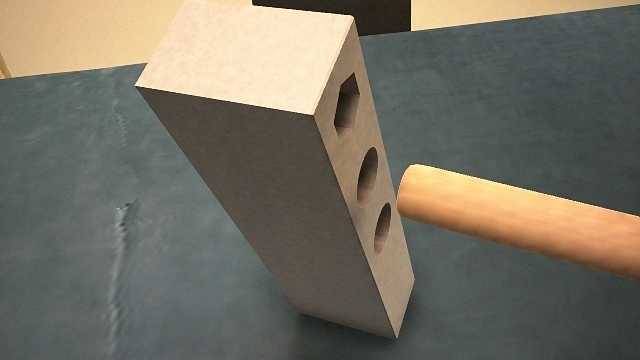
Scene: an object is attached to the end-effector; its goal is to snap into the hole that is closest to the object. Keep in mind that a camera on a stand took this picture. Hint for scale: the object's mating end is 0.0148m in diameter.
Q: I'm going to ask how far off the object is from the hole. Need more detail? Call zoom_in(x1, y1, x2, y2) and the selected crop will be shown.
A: zoom_in(260, 0, 620, 360)
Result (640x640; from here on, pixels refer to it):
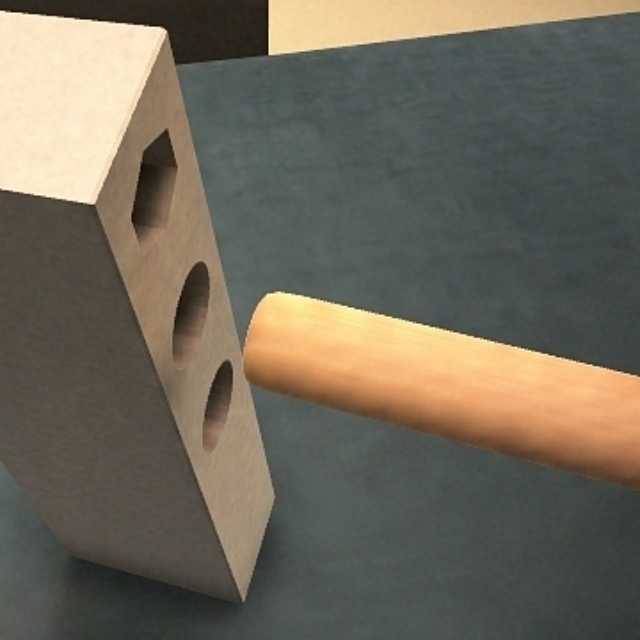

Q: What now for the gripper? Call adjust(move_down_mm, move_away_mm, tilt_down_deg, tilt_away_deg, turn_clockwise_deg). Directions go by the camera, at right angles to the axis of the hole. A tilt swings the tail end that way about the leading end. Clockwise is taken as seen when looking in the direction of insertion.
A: adjust(-1.2, 3.4, -3, -2, 0)

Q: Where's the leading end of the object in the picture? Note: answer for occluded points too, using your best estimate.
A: (253, 336)

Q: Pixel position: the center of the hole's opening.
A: (191, 316)

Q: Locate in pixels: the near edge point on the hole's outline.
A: (175, 312)

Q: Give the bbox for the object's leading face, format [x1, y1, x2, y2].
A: [239, 290, 267, 381]

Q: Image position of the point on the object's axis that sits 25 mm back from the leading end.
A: (423, 378)

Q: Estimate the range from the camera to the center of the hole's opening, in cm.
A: 17.3 cm

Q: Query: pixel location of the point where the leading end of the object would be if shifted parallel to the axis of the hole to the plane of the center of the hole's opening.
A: (184, 322)
